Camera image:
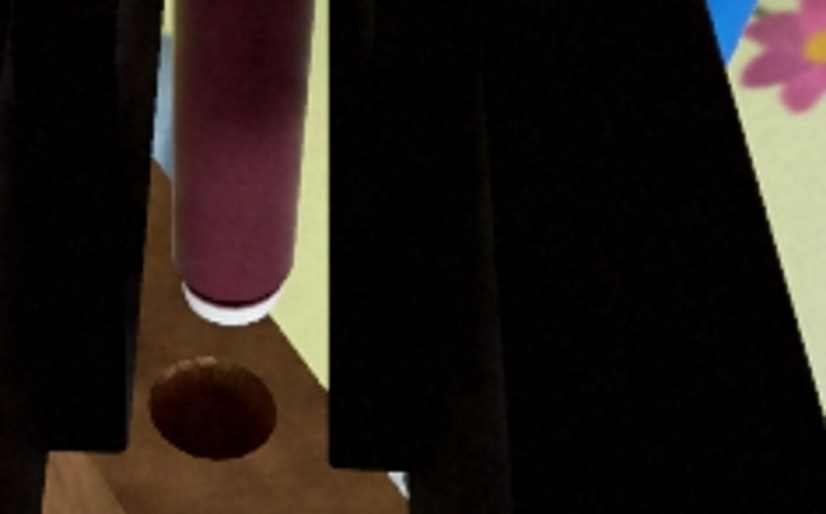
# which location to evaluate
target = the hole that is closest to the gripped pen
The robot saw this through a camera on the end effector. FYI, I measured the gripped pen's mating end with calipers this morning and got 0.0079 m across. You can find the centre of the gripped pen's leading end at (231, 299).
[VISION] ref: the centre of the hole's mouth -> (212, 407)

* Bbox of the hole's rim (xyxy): [149, 358, 276, 460]
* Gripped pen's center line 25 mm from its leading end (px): (243, 31)
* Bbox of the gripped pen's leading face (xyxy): [183, 261, 279, 338]
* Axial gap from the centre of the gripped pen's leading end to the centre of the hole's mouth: 12 mm
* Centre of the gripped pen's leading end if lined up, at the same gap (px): (238, 298)
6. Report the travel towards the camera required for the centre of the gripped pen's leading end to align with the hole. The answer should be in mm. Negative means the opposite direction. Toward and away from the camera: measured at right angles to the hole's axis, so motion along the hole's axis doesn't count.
0
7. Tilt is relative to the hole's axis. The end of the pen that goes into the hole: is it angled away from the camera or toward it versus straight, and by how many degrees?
Away from the camera, 5.7°
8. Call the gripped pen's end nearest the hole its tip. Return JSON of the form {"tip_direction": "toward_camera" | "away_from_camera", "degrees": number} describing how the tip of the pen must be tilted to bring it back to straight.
{"tip_direction": "toward_camera", "degrees": 5.7}
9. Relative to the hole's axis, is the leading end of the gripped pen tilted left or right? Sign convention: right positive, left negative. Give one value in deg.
+6.2
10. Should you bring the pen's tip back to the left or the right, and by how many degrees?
The left, 6.2°
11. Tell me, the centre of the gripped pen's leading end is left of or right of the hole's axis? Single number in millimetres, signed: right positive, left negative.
0
